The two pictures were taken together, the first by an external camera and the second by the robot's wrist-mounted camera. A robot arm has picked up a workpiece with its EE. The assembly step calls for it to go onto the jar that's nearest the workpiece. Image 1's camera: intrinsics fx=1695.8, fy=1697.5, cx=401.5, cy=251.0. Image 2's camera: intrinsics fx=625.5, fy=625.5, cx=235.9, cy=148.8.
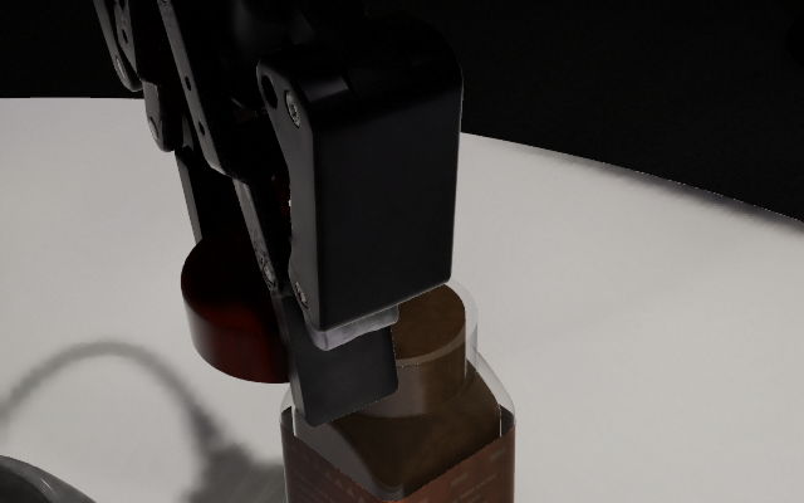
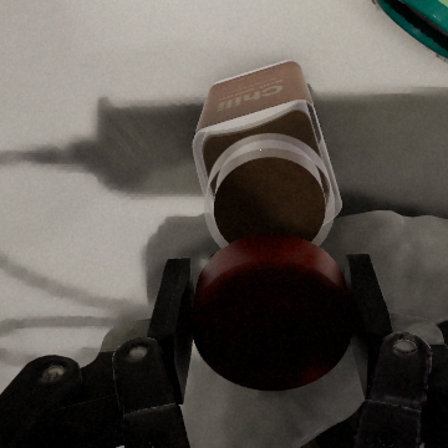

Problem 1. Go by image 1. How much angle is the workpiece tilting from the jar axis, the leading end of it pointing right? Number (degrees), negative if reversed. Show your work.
Leading end at [290, 317]
10 mm back along its center line: [284, 281]
If it were straight, that would be at [287, 280]
The difference has a component of 3.4 px left
At about 4.67 px/mm, that's 3.4 / 4.67 = 0.7 mm
Its tail end leans asin(0.7 / 10) = 4° that way, so its leading end points right
Answer: 4
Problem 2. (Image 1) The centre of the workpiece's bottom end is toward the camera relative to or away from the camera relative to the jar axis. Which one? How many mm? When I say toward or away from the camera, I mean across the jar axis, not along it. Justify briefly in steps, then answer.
Image 1: leading end at [290, 317], jar at [393, 313]
Image 2: leading end at [270, 297], jar at [269, 209]
Let g be the gap along the axis, d the offset away from image 1's camera, and s the offset to the right in image 1
s ≈ -22.8 mm
In image 1 it looks -0.1 mm out along the axis: 0.8 g + 0.6 d + 0.02 s = -0.1
In image 2 it looks -0.4 mm across the axis (right is positive): -0.92 d + 0.39 s = -0.4
Solving: g = 7.4 mm, d = -9.2 mm
Answer: 9.2 mm toward
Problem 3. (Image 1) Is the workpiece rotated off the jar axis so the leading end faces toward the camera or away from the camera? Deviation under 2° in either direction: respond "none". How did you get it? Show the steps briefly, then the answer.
If it were straight, the workpiece would be seen about 53° from end-on
It's seen about 52° from end-on
Its tail end leans 53 - 52 = 1° toward the camera, so its leading end points away from the camera
Answer: none
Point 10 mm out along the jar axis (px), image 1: [392, 277]
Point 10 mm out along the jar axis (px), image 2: [270, 224]
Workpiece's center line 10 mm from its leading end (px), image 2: [271, 319]
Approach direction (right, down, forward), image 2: [0.04, -0.31, 0.95]
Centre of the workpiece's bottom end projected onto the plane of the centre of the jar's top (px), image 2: [270, 284]
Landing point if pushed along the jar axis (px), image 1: [292, 344]
